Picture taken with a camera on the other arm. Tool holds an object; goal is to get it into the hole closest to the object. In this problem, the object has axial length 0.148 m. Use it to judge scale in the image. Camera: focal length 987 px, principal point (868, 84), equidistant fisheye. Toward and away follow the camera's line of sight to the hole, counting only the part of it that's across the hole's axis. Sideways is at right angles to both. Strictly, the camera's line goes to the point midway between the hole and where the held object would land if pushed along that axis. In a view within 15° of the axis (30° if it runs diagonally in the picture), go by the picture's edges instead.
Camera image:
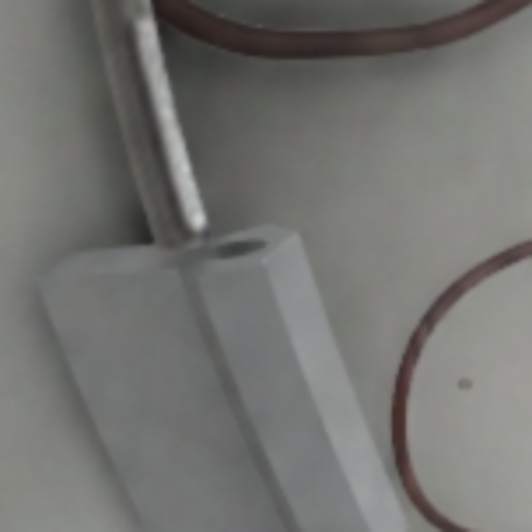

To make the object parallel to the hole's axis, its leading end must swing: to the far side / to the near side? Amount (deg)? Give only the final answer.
near side, 0.7°
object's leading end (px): (186, 253)
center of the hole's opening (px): (234, 249)
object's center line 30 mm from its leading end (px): (130, 51)
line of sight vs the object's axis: 74.5°
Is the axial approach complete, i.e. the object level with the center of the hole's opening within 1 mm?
yes
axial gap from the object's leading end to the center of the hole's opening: 0.07 cm
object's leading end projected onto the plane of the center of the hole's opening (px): (188, 258)
